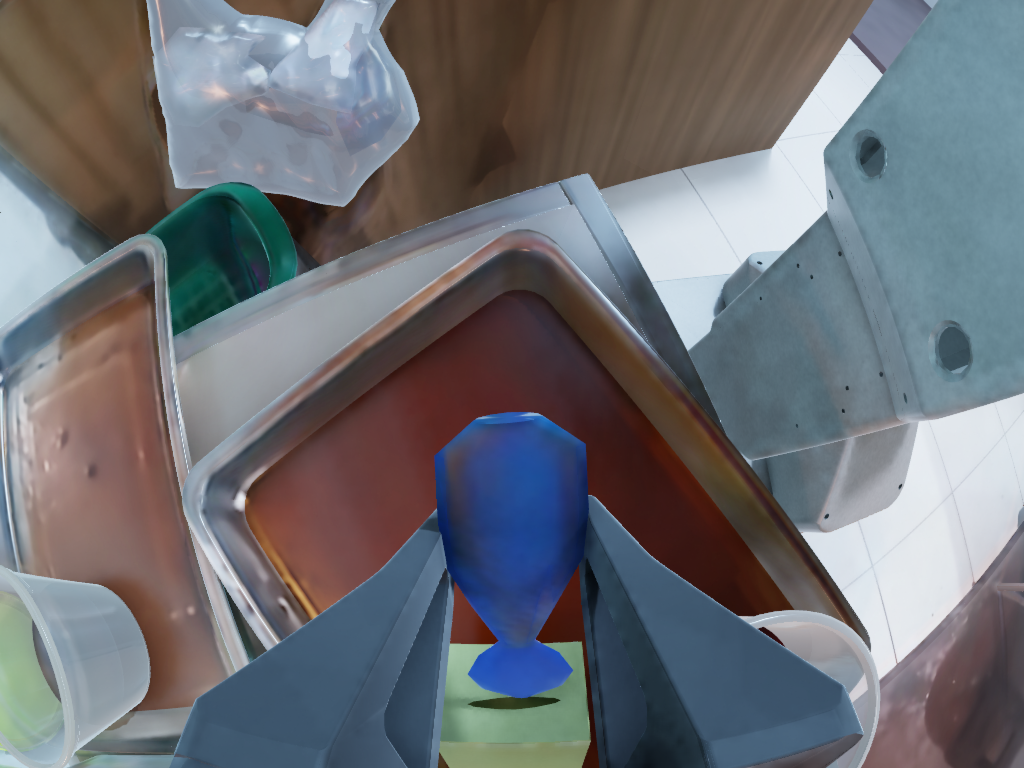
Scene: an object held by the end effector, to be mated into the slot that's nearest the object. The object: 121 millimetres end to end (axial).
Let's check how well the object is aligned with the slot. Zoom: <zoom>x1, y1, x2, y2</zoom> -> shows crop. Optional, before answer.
<zoom>330, 388, 710, 768</zoom>
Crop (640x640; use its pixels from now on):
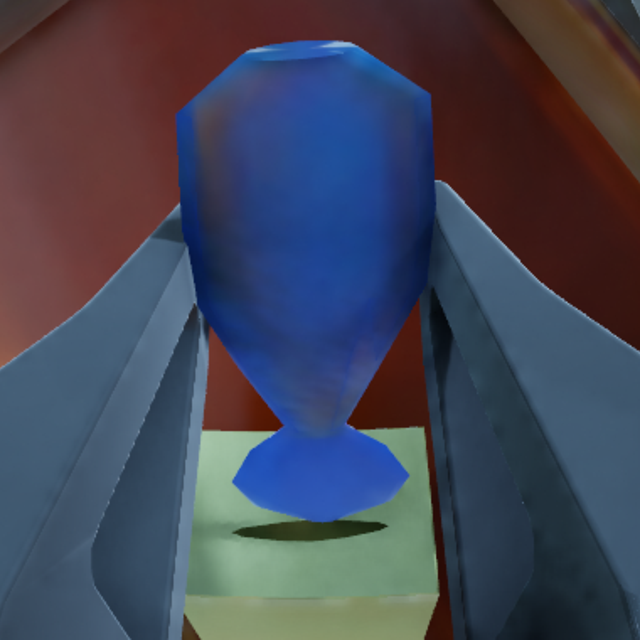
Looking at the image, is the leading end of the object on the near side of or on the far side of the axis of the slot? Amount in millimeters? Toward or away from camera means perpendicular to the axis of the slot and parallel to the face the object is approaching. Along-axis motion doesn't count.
Near side, 3.2 mm
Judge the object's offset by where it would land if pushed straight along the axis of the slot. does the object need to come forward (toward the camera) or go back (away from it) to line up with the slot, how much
back, 3.2 mm
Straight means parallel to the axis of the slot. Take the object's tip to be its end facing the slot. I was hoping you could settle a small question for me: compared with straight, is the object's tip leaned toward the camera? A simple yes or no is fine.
No
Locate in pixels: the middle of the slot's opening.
(310, 530)
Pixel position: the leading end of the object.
(322, 515)
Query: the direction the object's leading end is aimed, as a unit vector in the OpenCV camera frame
[0.03, 0.84, 0.54]
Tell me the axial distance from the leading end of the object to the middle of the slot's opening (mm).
16.7 mm
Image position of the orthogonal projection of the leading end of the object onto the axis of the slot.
(307, 503)
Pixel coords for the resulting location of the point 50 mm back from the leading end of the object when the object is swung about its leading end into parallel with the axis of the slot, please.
(315, 402)
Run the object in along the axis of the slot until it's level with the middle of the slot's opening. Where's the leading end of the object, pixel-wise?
(324, 542)
